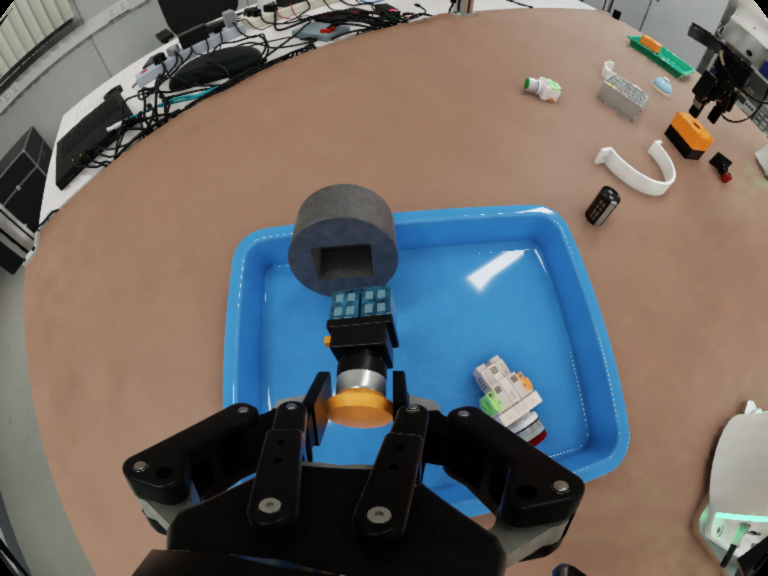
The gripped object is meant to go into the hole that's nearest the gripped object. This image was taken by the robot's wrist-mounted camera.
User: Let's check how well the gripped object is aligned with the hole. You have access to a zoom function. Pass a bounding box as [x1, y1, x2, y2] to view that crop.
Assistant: [180, 170, 480, 470]
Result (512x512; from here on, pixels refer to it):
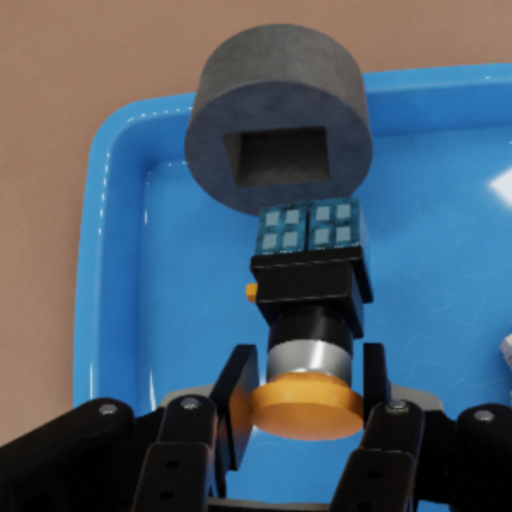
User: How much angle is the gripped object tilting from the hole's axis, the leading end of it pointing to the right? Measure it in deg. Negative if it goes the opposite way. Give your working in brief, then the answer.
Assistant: Leading end at [317, 214]
50 mm back along its center line: [310, 337]
If it were straight, that would be at [321, 337]
The difference has a component of 10.3 px to the left
At about 3.26 px/mm, that's 10.3 / 3.26 = 3.2 mm
Its rear end leans asin(3.2 / 50) = 4° that way, so its leading end points to the right
Answer: +4
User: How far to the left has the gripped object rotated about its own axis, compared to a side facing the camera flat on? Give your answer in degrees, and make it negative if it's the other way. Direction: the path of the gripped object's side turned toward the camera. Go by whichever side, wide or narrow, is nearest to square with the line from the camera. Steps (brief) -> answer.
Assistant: Across its leading end, its midline runs from [285, 218] to [350, 211]
Square to the camera, that would run from [284, 212] to [350, 216]
So it's rolled about 15° to the left
Answer: +15
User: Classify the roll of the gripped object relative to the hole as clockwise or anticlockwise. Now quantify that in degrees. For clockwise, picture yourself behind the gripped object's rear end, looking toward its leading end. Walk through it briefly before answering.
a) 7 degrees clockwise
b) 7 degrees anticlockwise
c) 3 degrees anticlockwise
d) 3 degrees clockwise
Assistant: Across its leading end, its midline runs from [285, 218] to [350, 211]
Matched to the hole, that would run from [284, 215] to [351, 213]
So it's rolled about 7° anticlockwise
Answer: b
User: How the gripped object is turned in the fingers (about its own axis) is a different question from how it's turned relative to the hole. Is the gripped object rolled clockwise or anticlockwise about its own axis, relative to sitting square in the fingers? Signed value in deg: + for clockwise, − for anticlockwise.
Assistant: -9
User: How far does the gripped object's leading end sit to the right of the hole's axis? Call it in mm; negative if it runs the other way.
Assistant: +15.3
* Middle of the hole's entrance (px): [277, 158]
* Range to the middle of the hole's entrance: 22.1 cm
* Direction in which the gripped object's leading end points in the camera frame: [0.01, -0.74, 0.67]
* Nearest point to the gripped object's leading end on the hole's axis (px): [275, 214]
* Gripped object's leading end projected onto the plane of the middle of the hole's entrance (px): [316, 158]
